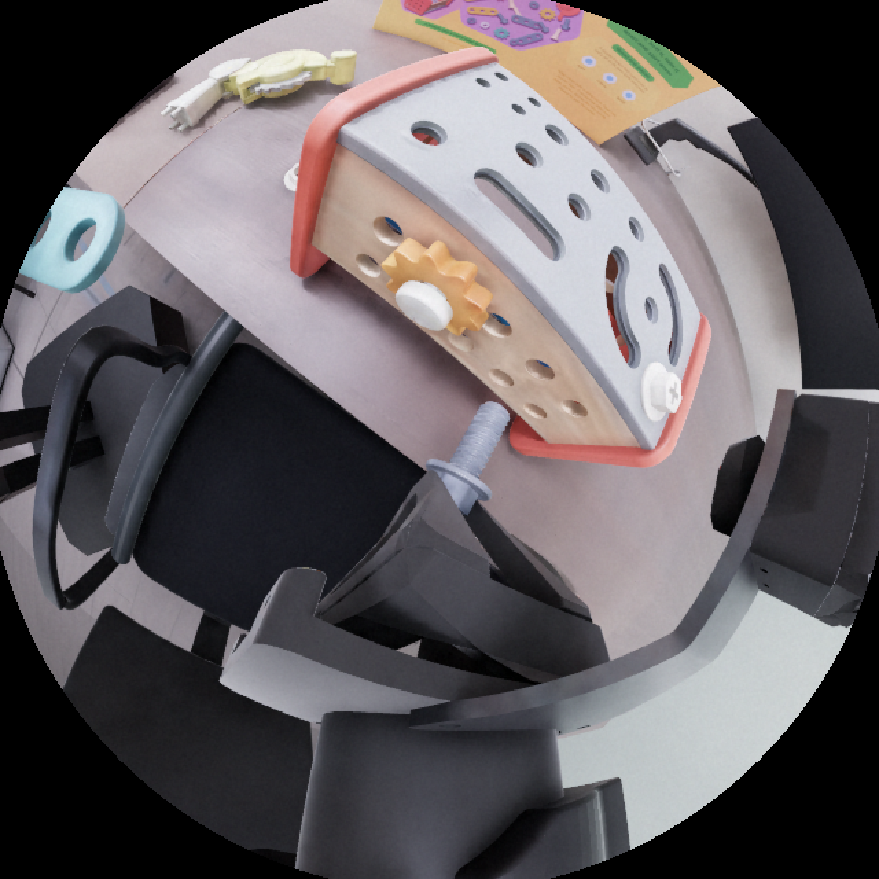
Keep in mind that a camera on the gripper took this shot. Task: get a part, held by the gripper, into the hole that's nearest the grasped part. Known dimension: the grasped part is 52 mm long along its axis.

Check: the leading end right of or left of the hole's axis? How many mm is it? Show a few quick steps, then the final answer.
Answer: Leading end at [497, 410], hole at [539, 370]
Gap along the axis ≈ 33.8 mm
Pushed straight in, it lands at [524, 359]
Its miss has a component of 18.5 px left
Scale that way ≈ 1.87 px/mm
Offset = 18.5 / 1.87 = 9.9 mm
Answer: left, 9.9 mm

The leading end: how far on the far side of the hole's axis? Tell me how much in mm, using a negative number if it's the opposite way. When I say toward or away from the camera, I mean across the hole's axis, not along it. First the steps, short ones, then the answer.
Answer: Leading end at [497, 410], hole at [539, 370]
Gap along the axis ≈ 33.8 mm
Pushed straight in, it lands at [524, 359]
Its miss has a component of 2.8 px closer to the camera
Scale that way ≈ 1.01 px/mm
Offset = 2.8 / 1.01 = 2.8 mm
Answer: -2.8
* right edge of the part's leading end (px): [510, 416]
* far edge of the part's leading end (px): [494, 415]
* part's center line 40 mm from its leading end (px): [459, 481]
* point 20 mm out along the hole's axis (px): [525, 399]
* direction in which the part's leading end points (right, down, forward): [0.48, -0.82, 0.30]
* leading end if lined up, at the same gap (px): [514, 421]
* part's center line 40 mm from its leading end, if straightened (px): [457, 481]
